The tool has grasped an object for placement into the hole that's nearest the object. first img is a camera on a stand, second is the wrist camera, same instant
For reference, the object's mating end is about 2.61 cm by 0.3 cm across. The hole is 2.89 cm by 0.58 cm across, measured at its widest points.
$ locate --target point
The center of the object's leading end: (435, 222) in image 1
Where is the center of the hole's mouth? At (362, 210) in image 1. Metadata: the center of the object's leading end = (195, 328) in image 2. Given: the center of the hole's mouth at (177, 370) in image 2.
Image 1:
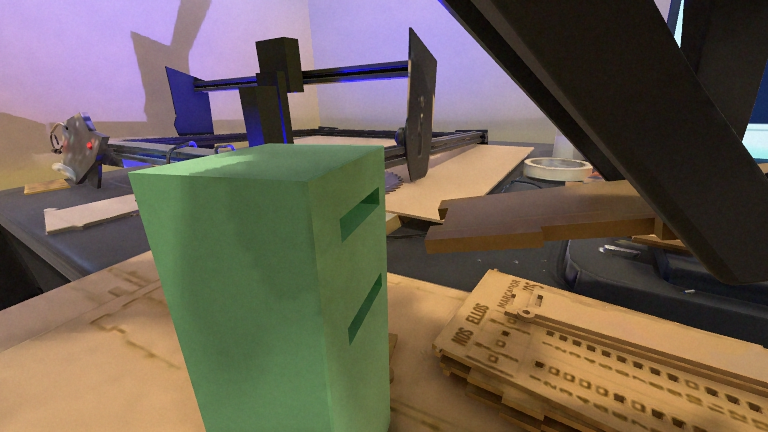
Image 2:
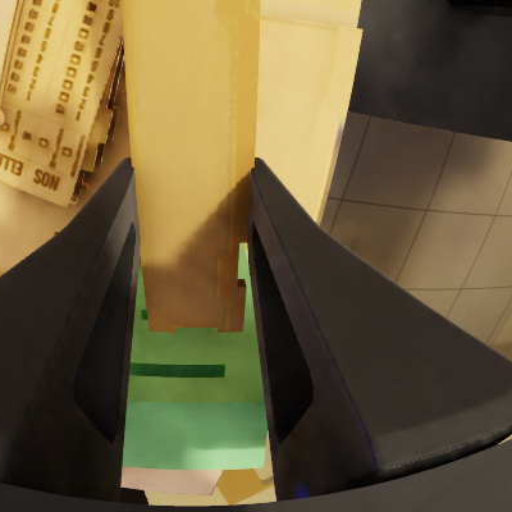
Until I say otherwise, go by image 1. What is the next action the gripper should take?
Tilt the object's back end 9.7° down in the image and 4.6° away from the camera, pivoting on its leading end. Move the object 1.6 mm up in the image and 5.7 mm away from the camera. Then slide it straight in.
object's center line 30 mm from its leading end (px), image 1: (590, 208)
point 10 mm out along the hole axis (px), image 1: (400, 213)
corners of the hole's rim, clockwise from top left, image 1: (339, 219), (379, 186), (379, 204), (341, 244)
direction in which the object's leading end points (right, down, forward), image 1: [-0.93, 0.10, 0.34]
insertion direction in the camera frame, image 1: [-0.96, -0.07, 0.27]
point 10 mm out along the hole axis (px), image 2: (175, 349)
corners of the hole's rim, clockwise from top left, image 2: (130, 362), (225, 364), (226, 377), (128, 375)
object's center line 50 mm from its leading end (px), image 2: (192, 193)
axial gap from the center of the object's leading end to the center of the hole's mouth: 19.3 mm
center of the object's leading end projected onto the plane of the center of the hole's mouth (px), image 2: (197, 372)
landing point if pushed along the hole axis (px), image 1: (354, 216)
